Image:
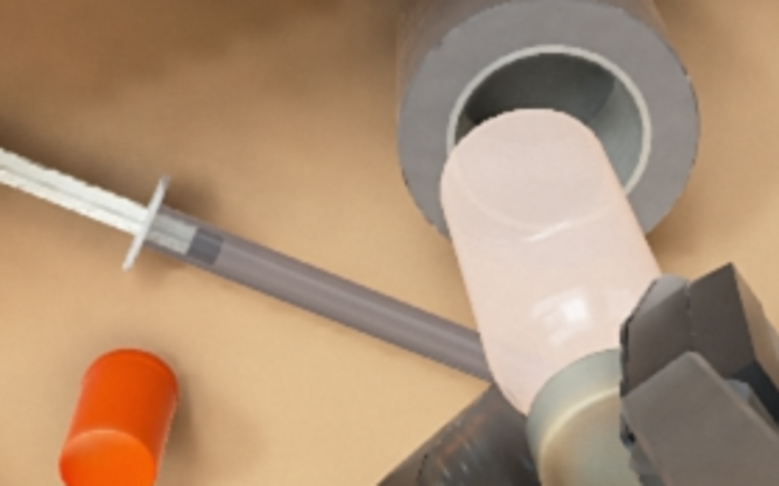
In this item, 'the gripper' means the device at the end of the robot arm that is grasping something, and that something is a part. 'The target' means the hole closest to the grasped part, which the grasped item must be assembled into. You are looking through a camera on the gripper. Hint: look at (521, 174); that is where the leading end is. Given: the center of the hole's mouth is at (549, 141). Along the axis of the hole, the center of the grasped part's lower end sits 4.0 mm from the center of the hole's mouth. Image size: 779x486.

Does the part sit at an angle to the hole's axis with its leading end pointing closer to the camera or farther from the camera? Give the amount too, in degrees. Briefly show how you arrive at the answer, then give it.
Leading end at (521, 174)
50 mm back along its center line: (622, 442)
If it were straight, that would be at (557, 385)
The difference has a component of 75.5 px farther from the camera
At about 7.7 px/mm, that's 75.5 / 7.7 = 9.8 mm
Its rear end leans asin(9.8 / 50) = 11° that way, so its leading end points closer to the camera
Answer: 11° closer
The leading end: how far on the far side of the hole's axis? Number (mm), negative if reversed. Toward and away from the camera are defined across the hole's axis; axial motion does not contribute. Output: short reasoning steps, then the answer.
Leading end at (521, 174), hole at (549, 141)
Gap along the axis ≈ 4.0 mm
Pushed straight in, it lands at (518, 161)
Its miss has a component of 14.1 px farther from the camera
Scale that way ≈ 6.51 px/mm
Offset = 14.1 / 6.51 = 2.2 mm
Answer: 2.2
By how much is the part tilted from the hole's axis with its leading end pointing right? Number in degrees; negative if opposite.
-7
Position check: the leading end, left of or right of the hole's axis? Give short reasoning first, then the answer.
Leading end at (521, 174), hole at (549, 141)
Gap along the axis ≈ 4.0 mm
Pushed straight in, it lands at (518, 161)
Its miss has a component of 33.5 px left
Scale that way ≈ 7.24 px/mm
Offset = 33.5 / 7.24 = 4.6 mm
Answer: Left
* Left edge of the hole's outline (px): (455, 159)
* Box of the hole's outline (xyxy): [454, 53, 643, 224]
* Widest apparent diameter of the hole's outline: 190 px
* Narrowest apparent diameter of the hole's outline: 170 px
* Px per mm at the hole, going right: 7.3
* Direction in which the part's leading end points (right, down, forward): [-0.18, -0.57, 0.80]
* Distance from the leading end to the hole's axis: 5.1 mm
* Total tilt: 13°
